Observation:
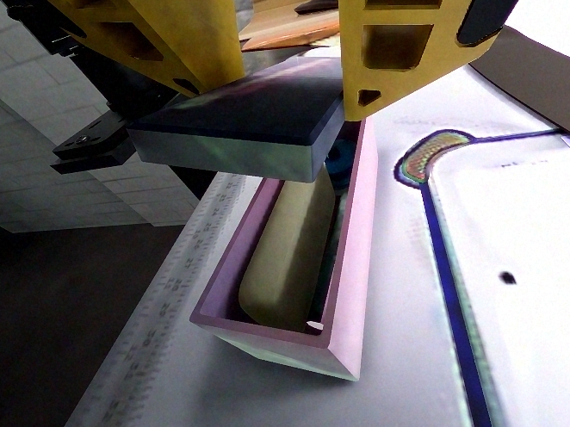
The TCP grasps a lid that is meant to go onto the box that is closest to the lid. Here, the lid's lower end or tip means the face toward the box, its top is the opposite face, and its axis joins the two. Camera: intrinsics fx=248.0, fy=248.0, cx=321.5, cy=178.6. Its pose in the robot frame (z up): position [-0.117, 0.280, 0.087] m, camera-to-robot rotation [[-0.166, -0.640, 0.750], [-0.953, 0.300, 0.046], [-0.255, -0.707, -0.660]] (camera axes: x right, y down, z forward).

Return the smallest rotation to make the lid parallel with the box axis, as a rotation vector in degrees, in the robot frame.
[-15, -8, 0]

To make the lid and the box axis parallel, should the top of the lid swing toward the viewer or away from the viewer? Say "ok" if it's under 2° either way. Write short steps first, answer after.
Lower end at (300, 100)
10 mm back along its center line: (298, 69)
If it were straight, that would be at (291, 71)
The difference has a component of 1.1 px away from the viewer
At about 1.01 px/mm, that's 1.1 / 1.01 = 1.1 mm
Its top leans asin(1.1 / 10) = 6° that way, so its lower end points toward the viewer
Answer: Toward

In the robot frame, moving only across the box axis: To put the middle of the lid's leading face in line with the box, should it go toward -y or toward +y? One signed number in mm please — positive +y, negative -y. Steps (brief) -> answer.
Move to the right ≈ -6.2 mm, along [0.07, -1.00, 0.00]
Move away from the viewer ≈ -19.2 mm, along [1.00, 0.07, 0.00]
y: -6.2 × -1.0 + -19.2 × 0.07 = 4.9 mm
Answer: 4.9

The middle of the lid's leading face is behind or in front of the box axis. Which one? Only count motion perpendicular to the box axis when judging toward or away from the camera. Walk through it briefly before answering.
Lower end at (300, 100), box at (307, 172)
Gap along the axis ≈ 15.6 mm
Pushed straight on, it lands at (313, 137)
Its miss has a component of 30.8 px away from the viewer
Scale that way ≈ 1.6 px/mm
Offset = 30.8 / 1.6 = 19.2 mm
Answer: Behind

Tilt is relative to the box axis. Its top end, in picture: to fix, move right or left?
left

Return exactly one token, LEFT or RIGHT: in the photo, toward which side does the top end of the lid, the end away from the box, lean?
RIGHT

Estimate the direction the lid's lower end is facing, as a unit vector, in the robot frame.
[-0.13, 0.26, -0.96]

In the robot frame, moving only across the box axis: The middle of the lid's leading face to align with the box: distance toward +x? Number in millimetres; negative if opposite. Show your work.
Move to the right ≈ -6.2 mm, along [0.07, -1.00, 0.00]
Move away from the viewer ≈ -19.2 mm, along [1.00, 0.07, 0.00]
x: -6.2 × 0.07 + -19.2 × 1.0 = -19.6 mm
Answer: -19.6
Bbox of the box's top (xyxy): [189, 97, 368, 344]
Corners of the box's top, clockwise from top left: (300, 106), (368, 97), (326, 344), (189, 318)
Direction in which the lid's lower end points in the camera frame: [0.01, 0.84, 0.54]
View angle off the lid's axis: 75°
